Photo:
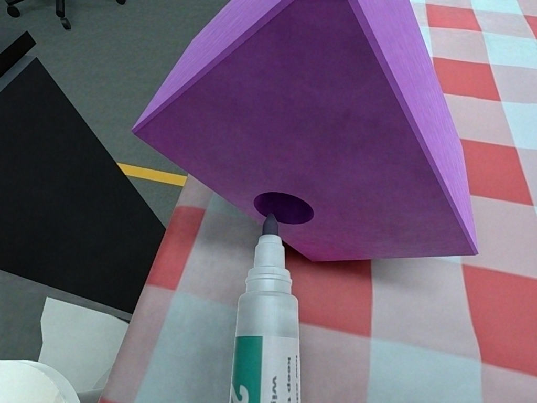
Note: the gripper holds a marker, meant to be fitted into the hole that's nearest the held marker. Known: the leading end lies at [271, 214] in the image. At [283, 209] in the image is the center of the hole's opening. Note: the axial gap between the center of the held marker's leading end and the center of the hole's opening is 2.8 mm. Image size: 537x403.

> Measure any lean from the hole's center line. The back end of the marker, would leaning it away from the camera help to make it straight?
Yes

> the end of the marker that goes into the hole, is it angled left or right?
left

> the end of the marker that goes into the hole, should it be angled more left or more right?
right
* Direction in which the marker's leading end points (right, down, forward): [0.03, -0.86, 0.51]
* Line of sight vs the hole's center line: 62 degrees
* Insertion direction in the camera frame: [0.24, -0.84, 0.49]
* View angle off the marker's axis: 62 degrees
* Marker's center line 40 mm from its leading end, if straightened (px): [234, 351]
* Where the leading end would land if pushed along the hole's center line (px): [272, 206]
